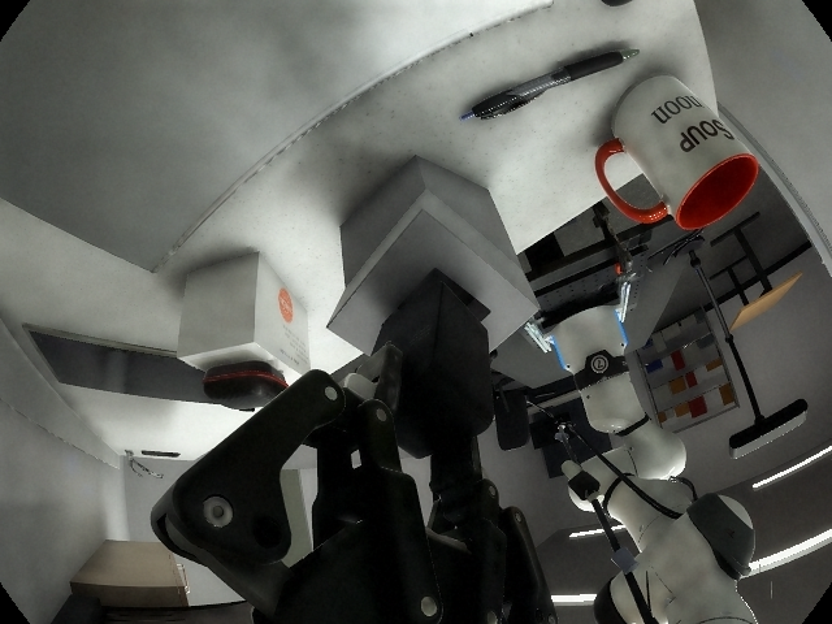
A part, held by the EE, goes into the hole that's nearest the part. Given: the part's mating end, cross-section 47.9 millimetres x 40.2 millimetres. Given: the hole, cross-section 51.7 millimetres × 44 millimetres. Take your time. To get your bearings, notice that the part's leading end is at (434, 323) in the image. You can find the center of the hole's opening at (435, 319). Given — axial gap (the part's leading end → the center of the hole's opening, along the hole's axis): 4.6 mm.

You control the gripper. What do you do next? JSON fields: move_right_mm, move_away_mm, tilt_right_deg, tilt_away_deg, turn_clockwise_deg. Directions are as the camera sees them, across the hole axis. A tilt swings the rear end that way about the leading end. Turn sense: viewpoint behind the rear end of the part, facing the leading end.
{"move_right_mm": 0.3, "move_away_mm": -0.2, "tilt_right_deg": 3, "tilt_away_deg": 0, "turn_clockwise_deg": -9}
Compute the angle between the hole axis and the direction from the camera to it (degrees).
33°
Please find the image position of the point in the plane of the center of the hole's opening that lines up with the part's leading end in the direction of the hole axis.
(434, 319)
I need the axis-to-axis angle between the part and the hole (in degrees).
3°
